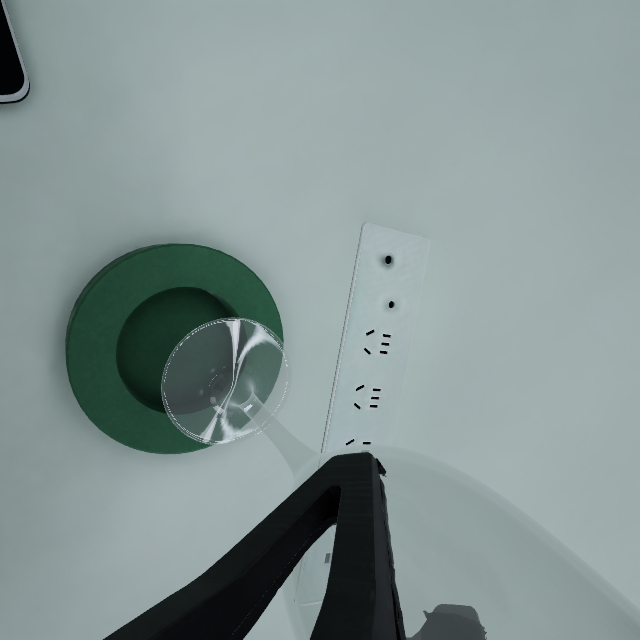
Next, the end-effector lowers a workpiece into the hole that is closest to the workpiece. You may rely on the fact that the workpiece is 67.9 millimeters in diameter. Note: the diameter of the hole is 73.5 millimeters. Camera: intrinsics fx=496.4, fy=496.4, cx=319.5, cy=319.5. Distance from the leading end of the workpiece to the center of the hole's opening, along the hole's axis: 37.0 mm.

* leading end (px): (229, 381)
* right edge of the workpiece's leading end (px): (290, 374)
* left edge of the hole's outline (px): (116, 358)
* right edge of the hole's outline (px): (247, 345)
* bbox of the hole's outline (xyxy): [116, 287, 247, 414]
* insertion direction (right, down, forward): [-0.46, -0.14, 0.88]
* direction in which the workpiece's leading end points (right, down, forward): [-0.43, -0.19, 0.89]
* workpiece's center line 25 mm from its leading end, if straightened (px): (245, 394)
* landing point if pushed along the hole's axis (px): (210, 366)

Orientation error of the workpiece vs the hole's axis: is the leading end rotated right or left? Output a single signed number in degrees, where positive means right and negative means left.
2

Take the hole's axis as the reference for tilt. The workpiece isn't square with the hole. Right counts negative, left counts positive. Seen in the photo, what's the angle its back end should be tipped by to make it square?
-2°

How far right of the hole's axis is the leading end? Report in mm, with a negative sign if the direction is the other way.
13.6

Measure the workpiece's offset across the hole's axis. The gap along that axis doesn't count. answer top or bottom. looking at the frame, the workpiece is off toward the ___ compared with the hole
bottom

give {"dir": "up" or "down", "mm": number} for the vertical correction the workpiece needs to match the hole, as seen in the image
{"dir": "up", "mm": 10.0}

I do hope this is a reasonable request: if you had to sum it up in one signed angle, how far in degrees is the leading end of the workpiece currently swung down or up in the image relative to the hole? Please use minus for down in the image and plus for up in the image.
+3°

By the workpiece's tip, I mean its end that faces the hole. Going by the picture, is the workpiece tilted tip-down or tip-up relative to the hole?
tip-up
